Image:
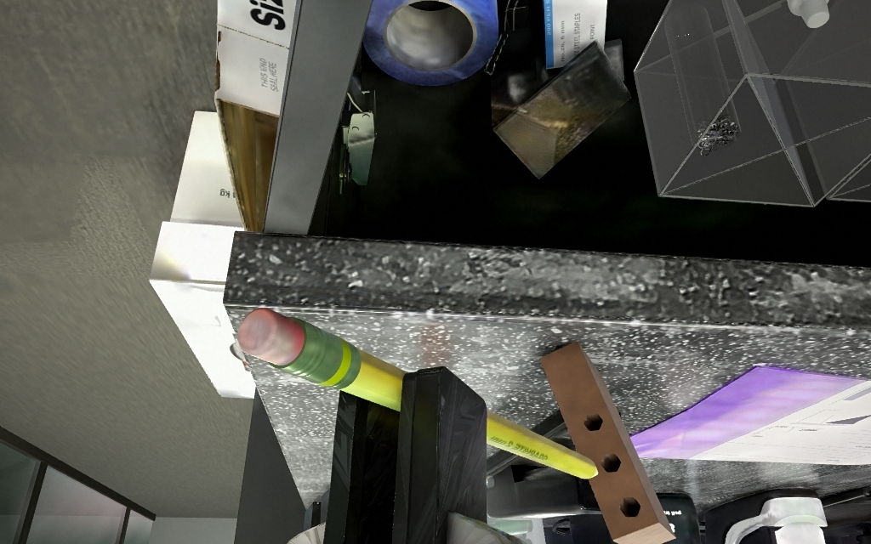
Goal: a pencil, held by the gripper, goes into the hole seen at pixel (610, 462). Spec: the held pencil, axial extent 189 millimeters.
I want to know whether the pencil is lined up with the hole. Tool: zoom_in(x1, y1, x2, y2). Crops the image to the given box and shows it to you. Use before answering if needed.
zoom_in(560, 420, 680, 540)
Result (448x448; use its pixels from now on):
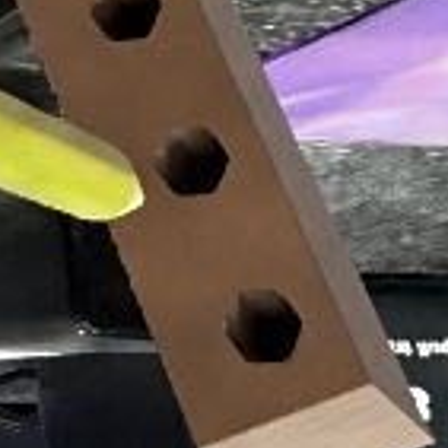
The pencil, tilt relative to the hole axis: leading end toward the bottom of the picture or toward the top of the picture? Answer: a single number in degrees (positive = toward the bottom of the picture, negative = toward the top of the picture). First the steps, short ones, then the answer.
Leading end at (143, 200)
30 mm back along its center line: (60, 165)
If it were straight, that would be at (70, 136)
The difference has a component of 27.1 px toward the bottom of the picture
At about 11.35 px/mm, that's 27.1 / 11.35 = 2.4 mm
Its tail end leans asin(2.4 / 30) = 5° that way, so its leading end points toward the top of the picture
Answer: -5
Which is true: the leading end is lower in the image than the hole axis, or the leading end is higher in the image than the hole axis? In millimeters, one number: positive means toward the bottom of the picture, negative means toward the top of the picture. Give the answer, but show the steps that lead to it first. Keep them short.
Leading end at (143, 200), hole at (191, 160)
Gap along the axis ≈ 23.8 mm
Pushed straight in, it lands at (191, 242)
Its miss has a component of 81.7 px toward the bottom of the picture
Scale that way ≈ 9.55 px/mm
Offset = 81.7 / 9.55 = 8.6 mm
Answer: 8.6
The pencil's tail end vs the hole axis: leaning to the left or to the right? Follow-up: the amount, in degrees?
2 degrees left
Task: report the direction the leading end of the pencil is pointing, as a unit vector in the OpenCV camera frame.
[0.45, 0.36, 0.82]
